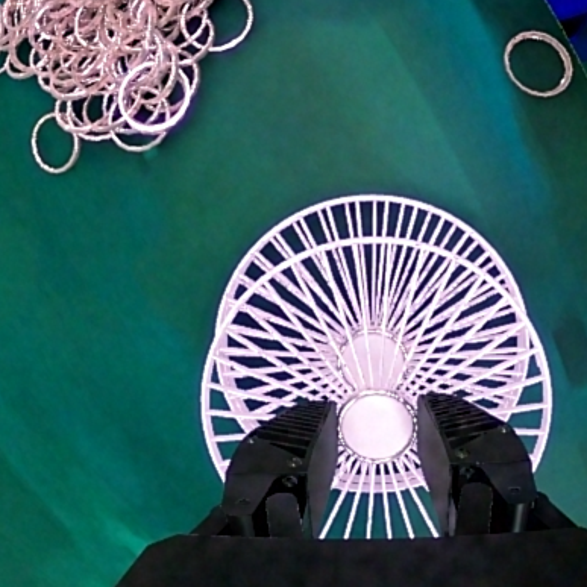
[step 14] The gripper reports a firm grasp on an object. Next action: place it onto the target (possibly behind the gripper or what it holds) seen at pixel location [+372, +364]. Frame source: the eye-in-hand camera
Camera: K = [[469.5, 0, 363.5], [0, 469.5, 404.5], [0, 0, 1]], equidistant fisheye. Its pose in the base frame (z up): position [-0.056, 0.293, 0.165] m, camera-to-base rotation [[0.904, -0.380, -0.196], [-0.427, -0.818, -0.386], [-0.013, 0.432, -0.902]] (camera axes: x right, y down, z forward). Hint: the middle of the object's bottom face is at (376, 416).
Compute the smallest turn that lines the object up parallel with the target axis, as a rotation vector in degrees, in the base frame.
[5, -2, 0]
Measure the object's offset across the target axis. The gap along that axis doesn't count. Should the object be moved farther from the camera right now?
No
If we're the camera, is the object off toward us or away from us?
away from us
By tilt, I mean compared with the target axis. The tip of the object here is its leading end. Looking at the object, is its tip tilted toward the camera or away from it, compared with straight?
away
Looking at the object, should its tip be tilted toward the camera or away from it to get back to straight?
toward
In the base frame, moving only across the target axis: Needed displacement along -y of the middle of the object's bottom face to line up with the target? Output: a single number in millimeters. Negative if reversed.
-14
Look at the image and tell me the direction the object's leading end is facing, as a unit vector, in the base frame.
[-0.03, -0.08, -1.00]
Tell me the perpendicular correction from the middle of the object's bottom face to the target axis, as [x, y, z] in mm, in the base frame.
[4.9, 14.5, 0.0]
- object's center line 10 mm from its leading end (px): (377, 426)
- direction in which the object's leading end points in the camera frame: [0.02, -0.35, 0.94]
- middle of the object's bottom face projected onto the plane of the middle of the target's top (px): (376, 396)
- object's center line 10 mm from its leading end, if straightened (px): (377, 428)
